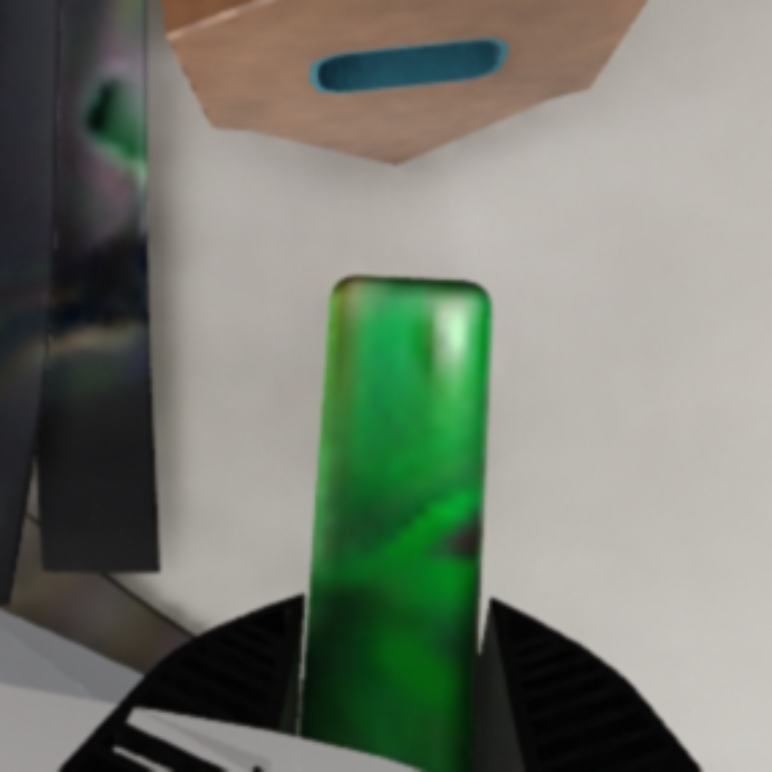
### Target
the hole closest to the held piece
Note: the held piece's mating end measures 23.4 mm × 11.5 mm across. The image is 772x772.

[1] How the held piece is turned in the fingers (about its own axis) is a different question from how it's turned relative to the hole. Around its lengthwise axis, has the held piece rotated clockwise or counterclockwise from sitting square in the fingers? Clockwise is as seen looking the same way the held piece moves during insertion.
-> counterclockwise
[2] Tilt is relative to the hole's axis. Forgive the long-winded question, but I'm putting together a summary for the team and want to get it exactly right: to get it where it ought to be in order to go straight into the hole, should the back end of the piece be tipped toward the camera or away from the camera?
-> Away
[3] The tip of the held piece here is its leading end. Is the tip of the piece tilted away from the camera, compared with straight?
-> Yes
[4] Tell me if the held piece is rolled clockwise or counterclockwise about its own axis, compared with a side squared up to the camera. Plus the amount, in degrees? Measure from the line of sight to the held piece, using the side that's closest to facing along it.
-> counterclockwise, 4.7 degrees
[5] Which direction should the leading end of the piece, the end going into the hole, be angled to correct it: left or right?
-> left
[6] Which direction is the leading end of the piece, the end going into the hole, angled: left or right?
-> right
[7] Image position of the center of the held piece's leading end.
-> (413, 281)
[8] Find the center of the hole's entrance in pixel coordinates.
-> (408, 67)
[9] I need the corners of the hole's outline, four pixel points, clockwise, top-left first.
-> (315, 57), (505, 38), (492, 76), (320, 94)
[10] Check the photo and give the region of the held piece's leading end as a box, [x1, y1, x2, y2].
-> [337, 269, 488, 292]
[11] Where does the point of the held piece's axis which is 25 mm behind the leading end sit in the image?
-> (400, 457)
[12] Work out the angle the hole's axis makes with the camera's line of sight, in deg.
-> 69.6 degrees
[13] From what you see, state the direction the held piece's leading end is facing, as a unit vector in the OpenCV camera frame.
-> [0.07, -0.99, 0.14]
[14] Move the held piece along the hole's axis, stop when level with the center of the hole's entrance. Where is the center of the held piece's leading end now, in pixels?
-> (387, 70)
